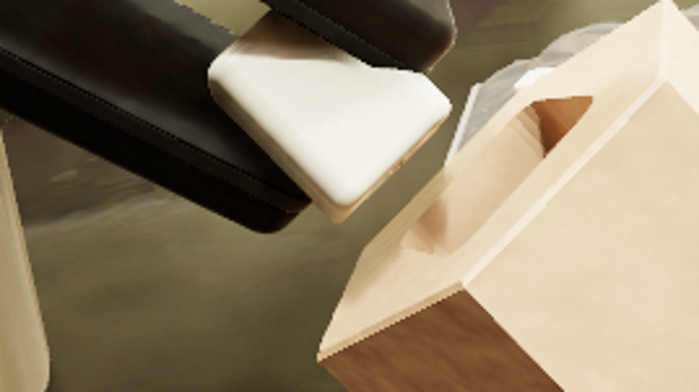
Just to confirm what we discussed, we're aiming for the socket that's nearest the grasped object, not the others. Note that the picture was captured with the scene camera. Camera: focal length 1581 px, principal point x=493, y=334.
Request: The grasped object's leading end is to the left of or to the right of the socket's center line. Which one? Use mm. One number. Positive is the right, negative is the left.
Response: -6.3

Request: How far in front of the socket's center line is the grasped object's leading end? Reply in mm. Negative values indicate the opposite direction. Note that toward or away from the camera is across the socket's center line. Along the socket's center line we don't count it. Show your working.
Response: Leading end at x=394, y=169, socket at x=493, y=173
Gap along the axis ≈ 6.1 mm
Pushed straight in, it lands at x=439, y=216
Its miss has a component of 6.2 px away from the viewer
Scale that way ≈ 2.16 px/mm
Offset = 6.2 / 2.16 = 2.9 mm
Final answer: -2.9

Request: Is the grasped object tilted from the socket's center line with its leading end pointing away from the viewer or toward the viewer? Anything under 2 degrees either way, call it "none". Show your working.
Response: If it were straight, the grasped object would be seen about 81° from end-on
It's seen about 91° from end-on
Its back end leans 91 - 81 = 10° away from the viewer, so its leading end points toward the viewer
Final answer: toward

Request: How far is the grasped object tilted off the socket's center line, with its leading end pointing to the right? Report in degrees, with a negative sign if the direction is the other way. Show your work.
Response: Leading end at x=394, y=169
10 mm back along its center line: x=317, y=90
If it were straight, that would be at x=318, y=90
The difference has a component of 1.5 px to the left
At about 11.0 px/mm, that's 1.5 / 11.0 = 0.1 mm
Its back end leans asin(0.1 / 10) = 1° that way, so its leading end points to the right
Final answer: +1
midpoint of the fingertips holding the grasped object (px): x=349, y=77
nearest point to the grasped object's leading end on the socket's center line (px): x=447, y=125
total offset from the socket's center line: 6.9 mm
